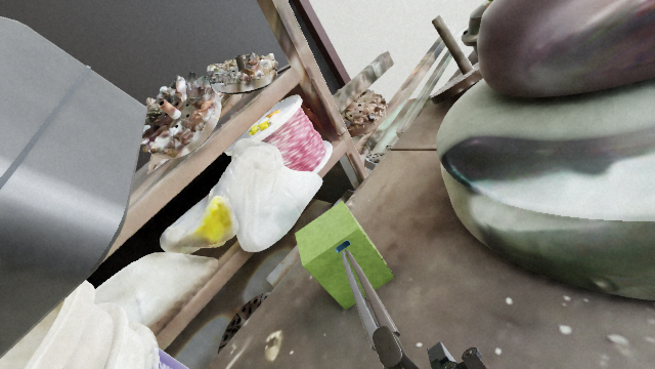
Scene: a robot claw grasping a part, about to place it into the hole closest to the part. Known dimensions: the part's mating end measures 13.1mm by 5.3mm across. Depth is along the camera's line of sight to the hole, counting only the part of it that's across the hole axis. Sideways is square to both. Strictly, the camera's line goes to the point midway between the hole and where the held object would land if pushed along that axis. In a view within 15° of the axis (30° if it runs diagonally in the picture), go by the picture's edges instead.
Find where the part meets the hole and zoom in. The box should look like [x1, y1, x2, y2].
[300, 200, 410, 310]
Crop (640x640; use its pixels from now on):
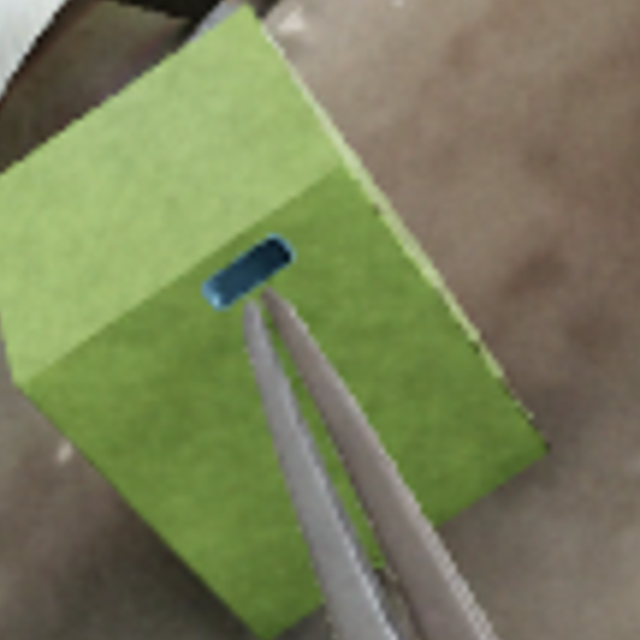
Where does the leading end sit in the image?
[258, 300]
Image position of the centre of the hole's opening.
[247, 272]
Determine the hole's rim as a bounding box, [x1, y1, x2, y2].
[199, 233, 294, 310]
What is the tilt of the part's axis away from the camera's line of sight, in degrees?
46
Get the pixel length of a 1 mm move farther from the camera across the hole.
5.1
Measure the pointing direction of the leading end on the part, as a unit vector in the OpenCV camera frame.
[-0.26, -0.46, 0.85]
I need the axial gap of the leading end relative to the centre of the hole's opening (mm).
9
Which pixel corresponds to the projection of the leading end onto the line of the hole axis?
[264, 309]
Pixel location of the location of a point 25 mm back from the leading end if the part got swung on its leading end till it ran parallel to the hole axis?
[312, 415]
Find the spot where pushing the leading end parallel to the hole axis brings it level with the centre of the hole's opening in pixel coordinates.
[241, 263]
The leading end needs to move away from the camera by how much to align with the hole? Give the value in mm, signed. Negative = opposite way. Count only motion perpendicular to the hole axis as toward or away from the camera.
+2
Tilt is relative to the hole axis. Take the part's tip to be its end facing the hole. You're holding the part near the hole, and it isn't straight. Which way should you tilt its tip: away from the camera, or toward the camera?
away
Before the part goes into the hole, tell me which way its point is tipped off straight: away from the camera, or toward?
Toward
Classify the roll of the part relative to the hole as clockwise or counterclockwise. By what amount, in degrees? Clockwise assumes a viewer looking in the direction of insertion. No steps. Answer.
2° counterclockwise
